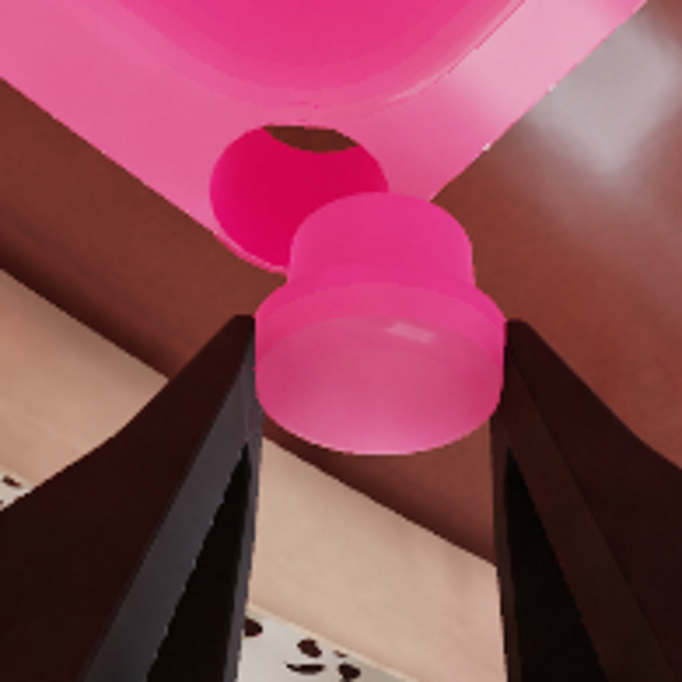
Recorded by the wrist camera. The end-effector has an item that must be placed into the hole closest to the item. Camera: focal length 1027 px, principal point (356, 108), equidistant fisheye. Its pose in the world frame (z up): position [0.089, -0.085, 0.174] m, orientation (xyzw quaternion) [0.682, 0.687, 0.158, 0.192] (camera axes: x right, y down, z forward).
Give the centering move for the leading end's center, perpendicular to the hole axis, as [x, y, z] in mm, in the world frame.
[-0.5, -11.1, 0.0]
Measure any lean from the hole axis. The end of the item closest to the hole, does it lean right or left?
It leans left.
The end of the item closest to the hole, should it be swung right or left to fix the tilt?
It should be swung right.
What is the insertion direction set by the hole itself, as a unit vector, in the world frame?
[0.00, 0.00, -1.00]
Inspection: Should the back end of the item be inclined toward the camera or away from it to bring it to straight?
The back end should be inclined 11° toward the camera.
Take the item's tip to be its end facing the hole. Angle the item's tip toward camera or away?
away
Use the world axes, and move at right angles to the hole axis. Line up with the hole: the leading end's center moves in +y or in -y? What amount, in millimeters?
11 mm -y
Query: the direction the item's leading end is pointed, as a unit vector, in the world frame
[-0.19, -0.01, -0.98]
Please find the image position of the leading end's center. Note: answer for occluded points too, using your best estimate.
(381, 256)
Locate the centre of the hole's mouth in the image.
(299, 198)
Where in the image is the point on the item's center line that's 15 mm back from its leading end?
(379, 355)
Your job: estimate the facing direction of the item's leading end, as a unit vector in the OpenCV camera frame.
[0.03, -0.64, 0.77]
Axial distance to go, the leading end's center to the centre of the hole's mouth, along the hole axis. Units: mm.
12 mm
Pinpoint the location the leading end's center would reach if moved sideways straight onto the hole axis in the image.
(290, 251)
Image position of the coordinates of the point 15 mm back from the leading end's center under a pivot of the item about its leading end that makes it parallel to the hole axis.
(377, 338)
